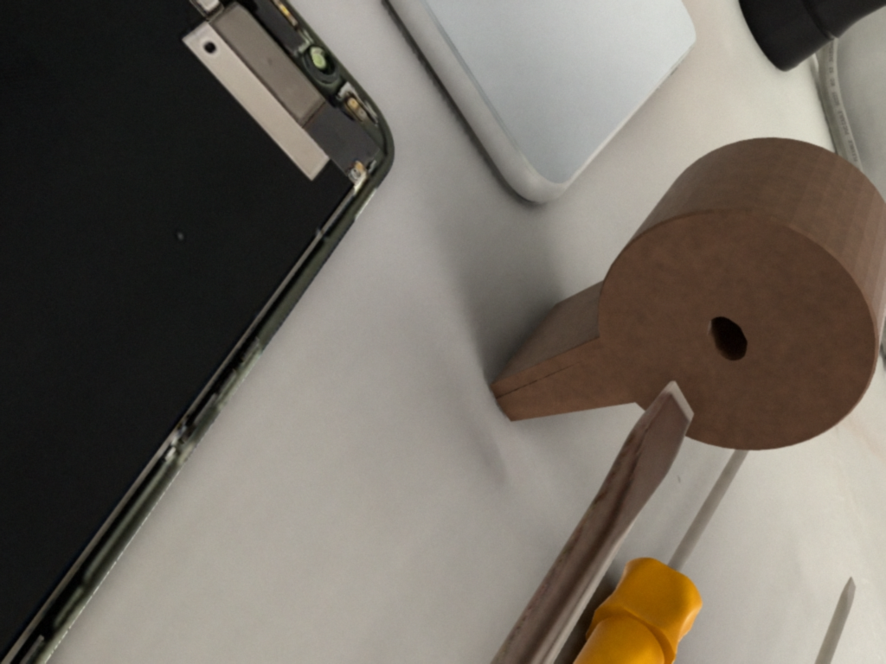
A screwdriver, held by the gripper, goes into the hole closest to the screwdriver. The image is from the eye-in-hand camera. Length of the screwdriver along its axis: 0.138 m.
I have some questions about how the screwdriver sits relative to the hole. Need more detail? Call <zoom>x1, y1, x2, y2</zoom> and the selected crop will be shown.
<zoom>406, 150, 886, 630</zoom>
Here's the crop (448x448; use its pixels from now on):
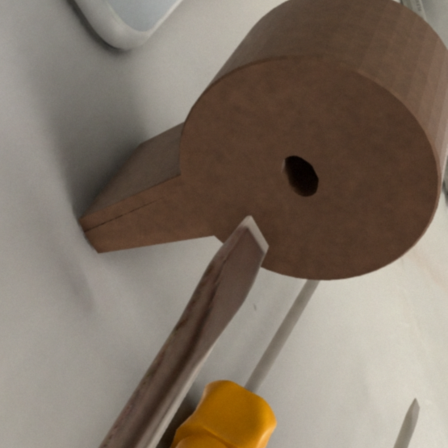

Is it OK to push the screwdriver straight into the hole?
No. Tilt the screwdriver's back end 3.9° right and 11.1° closer to the camera, pivoting on its leading end. Move the screwdriver 2.2 mm right and 5.5 mm farther from the camera. Then guide it straight in.

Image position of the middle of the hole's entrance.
[299, 176]

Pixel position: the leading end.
[257, 231]

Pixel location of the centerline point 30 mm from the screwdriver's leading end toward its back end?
[164, 385]

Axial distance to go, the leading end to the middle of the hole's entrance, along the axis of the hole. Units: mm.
27.4 mm

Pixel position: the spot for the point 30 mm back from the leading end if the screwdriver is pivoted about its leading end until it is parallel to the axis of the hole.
[191, 366]

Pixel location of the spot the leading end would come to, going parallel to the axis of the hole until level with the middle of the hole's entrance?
[299, 145]

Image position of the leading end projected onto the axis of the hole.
[259, 265]
